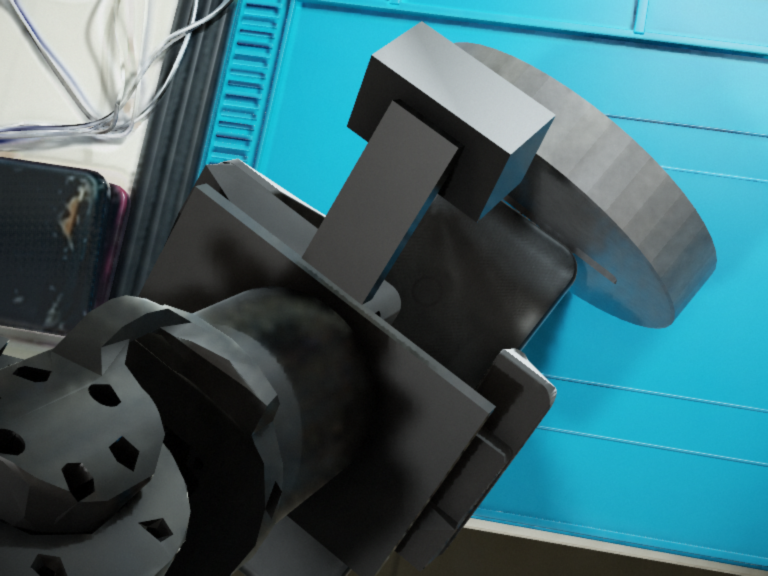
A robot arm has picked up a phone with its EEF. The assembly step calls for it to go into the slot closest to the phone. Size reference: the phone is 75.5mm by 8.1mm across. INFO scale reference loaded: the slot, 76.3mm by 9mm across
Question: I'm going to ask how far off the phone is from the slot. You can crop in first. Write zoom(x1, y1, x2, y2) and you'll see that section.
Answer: zoom(310, 0, 730, 420)
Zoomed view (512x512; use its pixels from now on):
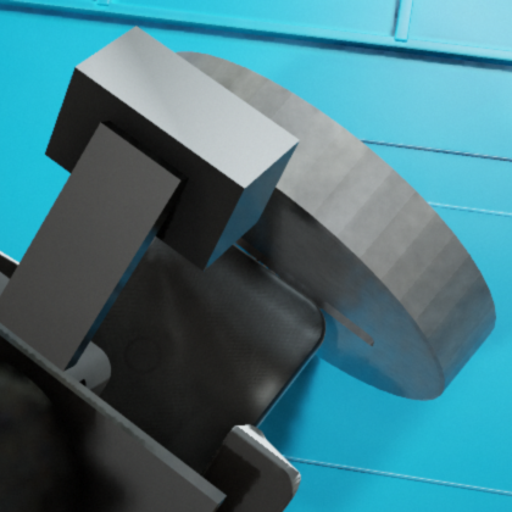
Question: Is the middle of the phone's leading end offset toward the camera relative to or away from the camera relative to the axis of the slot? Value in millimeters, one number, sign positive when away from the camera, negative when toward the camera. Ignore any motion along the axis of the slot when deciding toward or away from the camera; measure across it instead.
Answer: 4.2
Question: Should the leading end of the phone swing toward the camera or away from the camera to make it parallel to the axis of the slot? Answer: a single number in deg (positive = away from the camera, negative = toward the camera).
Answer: 1
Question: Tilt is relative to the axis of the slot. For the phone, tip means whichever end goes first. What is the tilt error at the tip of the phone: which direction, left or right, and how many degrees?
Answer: Left, 2°
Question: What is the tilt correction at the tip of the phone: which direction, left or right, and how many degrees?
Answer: Right, 2°
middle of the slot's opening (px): (267, 262)
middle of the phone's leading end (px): (233, 245)
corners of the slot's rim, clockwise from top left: (165, 180), (375, 339), (372, 347), (167, 191)
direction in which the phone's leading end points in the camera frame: [0.62, -0.78, 0.11]
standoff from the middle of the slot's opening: 1.6 mm
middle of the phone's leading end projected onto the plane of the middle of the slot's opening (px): (237, 241)
